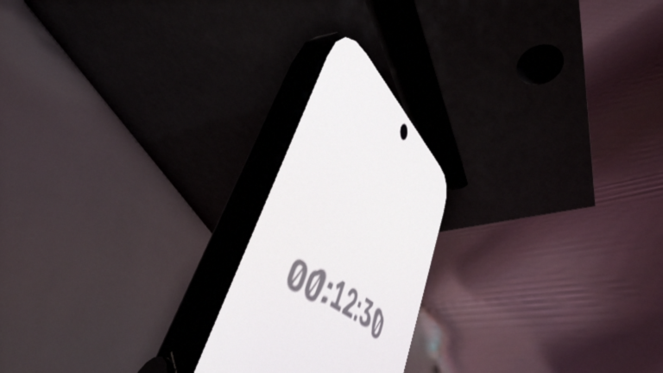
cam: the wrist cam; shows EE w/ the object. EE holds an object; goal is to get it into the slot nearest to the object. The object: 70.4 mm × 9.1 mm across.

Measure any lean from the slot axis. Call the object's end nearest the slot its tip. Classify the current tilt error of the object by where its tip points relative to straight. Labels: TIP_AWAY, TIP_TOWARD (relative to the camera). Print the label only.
TIP_TOWARD
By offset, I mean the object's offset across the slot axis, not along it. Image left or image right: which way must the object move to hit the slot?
Image right
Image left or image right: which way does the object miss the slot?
Image left
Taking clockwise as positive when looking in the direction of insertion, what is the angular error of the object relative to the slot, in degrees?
-4°
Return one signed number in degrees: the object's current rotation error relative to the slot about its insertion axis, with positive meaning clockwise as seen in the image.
-4
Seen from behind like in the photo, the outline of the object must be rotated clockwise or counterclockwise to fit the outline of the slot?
clockwise
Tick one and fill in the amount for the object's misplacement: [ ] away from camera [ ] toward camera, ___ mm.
Toward camera, 1.8 mm
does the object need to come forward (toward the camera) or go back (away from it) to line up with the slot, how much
back, 1.8 mm
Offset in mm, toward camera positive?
1.8 mm
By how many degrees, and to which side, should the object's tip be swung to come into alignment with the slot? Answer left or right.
12 degrees, left
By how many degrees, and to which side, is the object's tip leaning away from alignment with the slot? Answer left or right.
12 degrees, right
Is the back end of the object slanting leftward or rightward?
It slants leftward.
